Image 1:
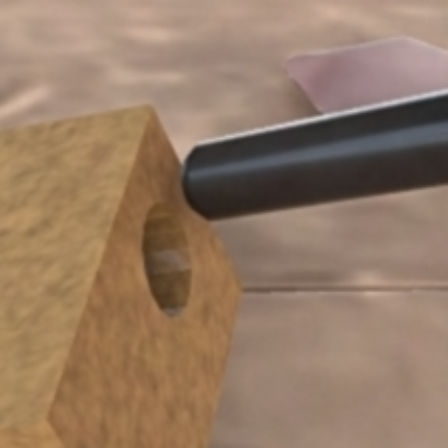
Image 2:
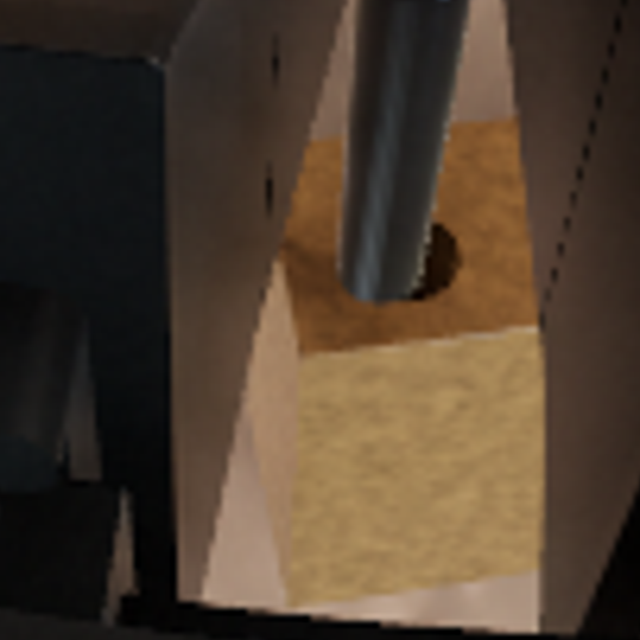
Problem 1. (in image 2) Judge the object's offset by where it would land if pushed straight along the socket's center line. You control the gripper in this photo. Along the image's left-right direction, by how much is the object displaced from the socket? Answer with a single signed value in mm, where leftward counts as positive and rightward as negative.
+2.2 mm
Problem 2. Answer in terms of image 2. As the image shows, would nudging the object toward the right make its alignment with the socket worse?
No
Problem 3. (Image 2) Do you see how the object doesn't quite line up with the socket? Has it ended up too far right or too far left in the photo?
It's ended up too far left.
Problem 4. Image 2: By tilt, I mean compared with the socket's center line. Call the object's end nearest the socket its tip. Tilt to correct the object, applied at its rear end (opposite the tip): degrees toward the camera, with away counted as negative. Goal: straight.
-2°
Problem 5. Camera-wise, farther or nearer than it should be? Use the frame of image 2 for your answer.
Nearer
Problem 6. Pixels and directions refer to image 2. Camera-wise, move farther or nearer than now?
Farther
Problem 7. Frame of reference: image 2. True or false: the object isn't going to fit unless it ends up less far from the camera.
False
